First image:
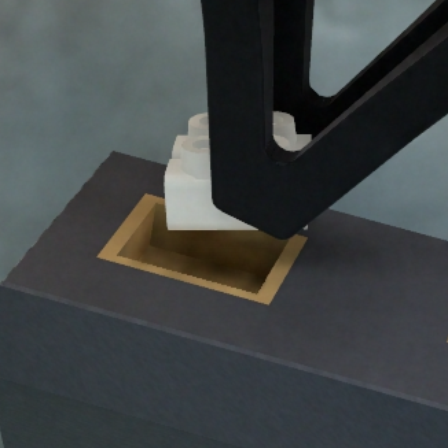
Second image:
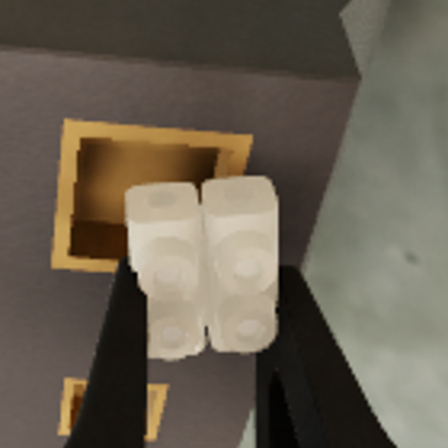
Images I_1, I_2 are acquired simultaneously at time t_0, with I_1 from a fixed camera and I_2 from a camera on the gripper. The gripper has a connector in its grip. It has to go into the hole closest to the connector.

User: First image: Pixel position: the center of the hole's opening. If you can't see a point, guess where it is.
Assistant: (205, 247)

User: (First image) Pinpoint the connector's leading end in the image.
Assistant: (242, 209)

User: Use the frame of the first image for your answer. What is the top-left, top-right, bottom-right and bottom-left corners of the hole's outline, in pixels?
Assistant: (156, 202), (289, 239), (257, 294), (116, 255)

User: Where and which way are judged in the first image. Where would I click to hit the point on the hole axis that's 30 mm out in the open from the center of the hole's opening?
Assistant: (231, 89)

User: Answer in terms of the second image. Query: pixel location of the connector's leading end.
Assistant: (200, 248)

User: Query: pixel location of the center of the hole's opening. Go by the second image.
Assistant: (146, 206)

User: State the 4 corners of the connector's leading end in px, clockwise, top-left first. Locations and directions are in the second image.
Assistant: (126, 186), (267, 174), (267, 304), (137, 315)

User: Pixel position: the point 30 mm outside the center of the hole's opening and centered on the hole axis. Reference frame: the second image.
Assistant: (149, 365)

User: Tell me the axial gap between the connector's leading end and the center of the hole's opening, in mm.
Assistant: 4.6 mm

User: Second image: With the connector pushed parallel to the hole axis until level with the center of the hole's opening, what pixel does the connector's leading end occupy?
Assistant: (198, 227)

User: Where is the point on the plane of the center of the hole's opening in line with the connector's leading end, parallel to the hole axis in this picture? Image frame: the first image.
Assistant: (238, 232)

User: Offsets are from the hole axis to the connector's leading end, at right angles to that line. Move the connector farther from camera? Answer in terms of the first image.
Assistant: No

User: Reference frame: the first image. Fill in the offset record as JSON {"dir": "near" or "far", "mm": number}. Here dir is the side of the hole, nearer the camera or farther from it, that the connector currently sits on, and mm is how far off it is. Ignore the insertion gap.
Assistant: {"dir": "far", "mm": 7.6}

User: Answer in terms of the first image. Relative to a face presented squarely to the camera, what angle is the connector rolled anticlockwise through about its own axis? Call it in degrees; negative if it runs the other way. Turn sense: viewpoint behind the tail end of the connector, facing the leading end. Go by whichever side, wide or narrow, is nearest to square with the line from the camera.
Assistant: -6

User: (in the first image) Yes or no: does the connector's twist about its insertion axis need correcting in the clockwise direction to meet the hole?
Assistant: Yes

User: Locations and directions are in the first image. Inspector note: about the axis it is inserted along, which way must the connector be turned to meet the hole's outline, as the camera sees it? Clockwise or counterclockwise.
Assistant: clockwise

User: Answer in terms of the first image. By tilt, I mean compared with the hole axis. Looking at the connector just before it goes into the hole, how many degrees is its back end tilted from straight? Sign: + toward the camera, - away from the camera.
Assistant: -3°

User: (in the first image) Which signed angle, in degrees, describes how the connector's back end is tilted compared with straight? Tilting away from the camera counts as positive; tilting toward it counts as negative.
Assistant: +3°

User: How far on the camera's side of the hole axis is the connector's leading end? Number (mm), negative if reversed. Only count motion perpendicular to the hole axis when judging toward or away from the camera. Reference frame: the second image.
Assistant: -5.0
